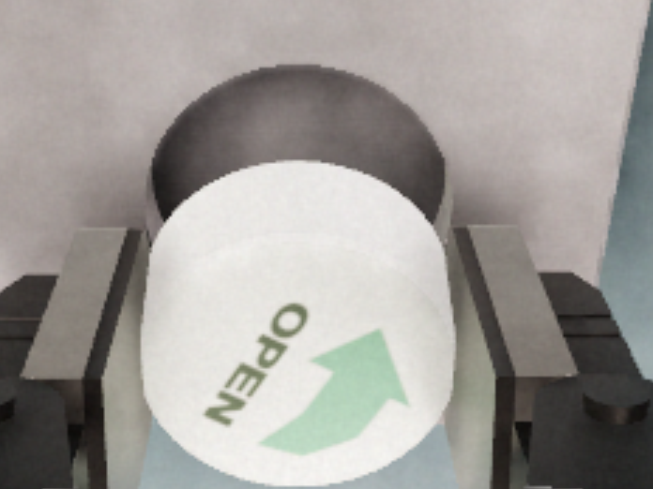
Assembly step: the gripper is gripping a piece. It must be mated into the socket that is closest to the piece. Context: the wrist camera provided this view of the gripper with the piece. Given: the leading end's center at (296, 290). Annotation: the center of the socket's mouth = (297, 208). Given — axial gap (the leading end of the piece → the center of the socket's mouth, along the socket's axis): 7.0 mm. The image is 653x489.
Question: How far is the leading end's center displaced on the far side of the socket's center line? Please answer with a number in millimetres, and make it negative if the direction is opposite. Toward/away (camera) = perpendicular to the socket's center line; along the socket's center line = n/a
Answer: 6
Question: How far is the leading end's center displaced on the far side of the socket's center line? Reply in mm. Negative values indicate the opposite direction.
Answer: 6
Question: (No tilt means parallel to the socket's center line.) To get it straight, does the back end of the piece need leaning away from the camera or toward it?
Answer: Toward the camera
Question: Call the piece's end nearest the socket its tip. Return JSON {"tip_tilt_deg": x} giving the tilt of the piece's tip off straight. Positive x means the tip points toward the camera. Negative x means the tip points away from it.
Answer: {"tip_tilt_deg": 7}
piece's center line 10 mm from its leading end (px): (297, 348)
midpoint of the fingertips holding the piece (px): (297, 339)
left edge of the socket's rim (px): (144, 206)
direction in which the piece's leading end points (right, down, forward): [0.02, -0.56, 0.83]
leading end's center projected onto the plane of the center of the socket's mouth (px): (297, 259)
